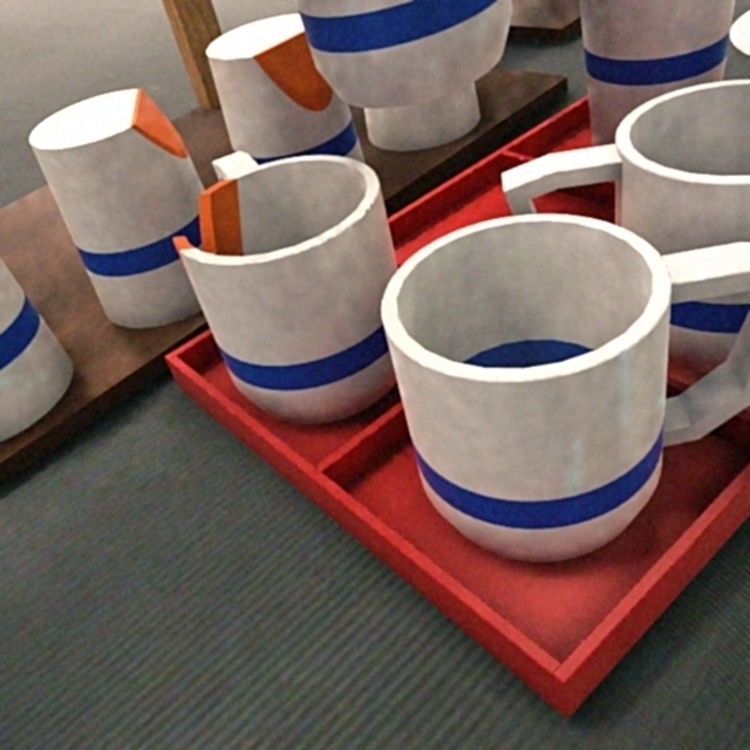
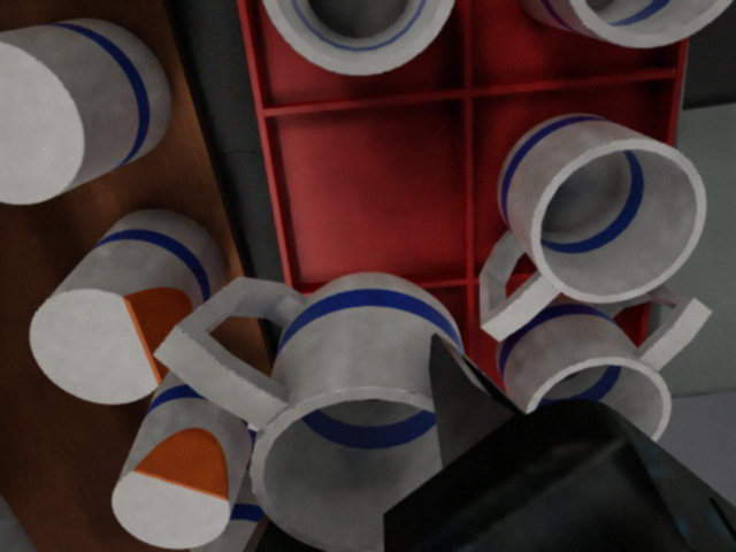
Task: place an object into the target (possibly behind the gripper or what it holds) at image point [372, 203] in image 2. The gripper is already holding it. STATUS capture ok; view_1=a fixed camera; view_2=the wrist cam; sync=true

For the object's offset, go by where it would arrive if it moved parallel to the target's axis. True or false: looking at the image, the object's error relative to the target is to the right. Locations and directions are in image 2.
False

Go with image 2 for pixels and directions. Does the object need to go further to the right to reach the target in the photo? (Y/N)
Y

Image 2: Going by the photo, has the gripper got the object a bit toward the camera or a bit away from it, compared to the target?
A bit away from the camera, 25.3 mm.

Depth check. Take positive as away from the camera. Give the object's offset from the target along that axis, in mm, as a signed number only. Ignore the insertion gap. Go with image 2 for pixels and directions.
+25.3

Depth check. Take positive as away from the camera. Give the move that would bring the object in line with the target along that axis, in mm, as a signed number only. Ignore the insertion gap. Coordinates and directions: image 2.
-25.3

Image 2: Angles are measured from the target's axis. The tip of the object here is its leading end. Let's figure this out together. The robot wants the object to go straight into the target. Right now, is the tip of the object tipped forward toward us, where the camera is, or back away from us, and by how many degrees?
Forward toward us, 3.5 degrees.

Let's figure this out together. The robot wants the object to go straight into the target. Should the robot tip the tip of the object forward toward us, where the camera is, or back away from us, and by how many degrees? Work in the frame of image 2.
Back away from us, 3.5 degrees.
